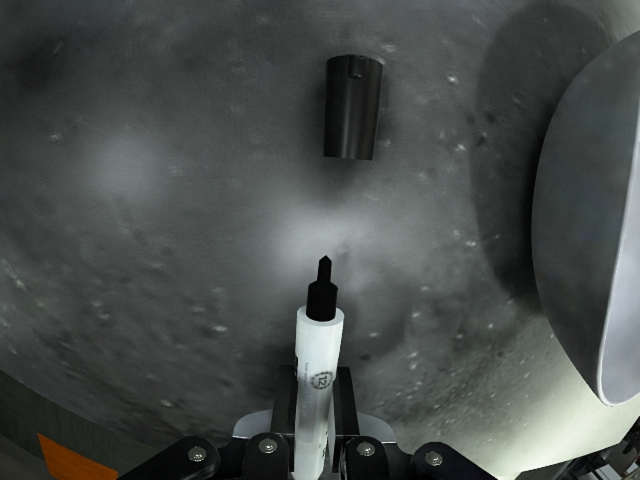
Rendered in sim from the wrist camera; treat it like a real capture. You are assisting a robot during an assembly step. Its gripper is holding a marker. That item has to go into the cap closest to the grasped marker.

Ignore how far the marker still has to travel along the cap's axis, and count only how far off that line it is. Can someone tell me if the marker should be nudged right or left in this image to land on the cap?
It should be nudged right.
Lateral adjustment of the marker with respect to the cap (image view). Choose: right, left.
Right
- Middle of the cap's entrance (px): [347, 158]
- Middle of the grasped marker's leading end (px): [326, 254]
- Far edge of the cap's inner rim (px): [347, 158]
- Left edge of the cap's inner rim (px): [331, 157]
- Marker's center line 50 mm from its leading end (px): [314, 379]
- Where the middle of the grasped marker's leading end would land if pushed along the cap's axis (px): [333, 157]
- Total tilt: 1°
